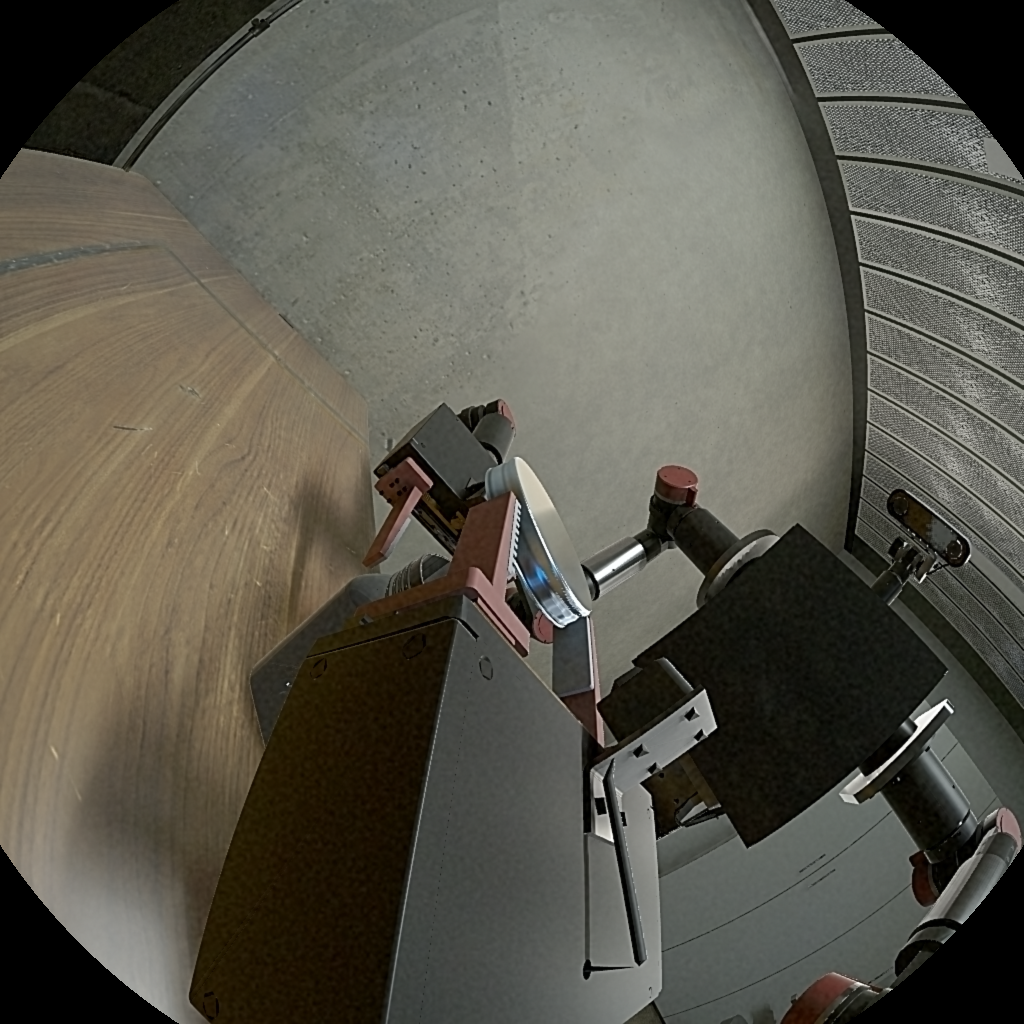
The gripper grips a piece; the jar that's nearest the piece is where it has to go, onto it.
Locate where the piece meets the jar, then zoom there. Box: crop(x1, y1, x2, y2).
crop(310, 370, 700, 760)
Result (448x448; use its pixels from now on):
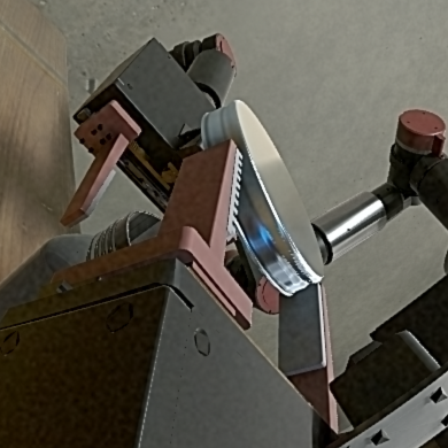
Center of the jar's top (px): [190, 282]
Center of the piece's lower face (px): [250, 204]
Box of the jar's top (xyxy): [127, 209, 247, 361]
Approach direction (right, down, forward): [-0.78, 0.62, 0.12]
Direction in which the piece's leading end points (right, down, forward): [-0.88, 0.43, 0.21]
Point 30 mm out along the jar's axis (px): [247, 240]
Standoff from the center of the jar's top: 38 mm
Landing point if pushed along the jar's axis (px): [181, 257]

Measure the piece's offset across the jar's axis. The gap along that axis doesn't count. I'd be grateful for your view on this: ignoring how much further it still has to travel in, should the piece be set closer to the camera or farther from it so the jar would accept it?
closer

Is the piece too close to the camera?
No.

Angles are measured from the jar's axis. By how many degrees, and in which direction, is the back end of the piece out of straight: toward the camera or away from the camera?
4°, toward the camera

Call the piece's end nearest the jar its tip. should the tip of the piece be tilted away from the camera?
no

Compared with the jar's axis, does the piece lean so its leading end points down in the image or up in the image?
Up
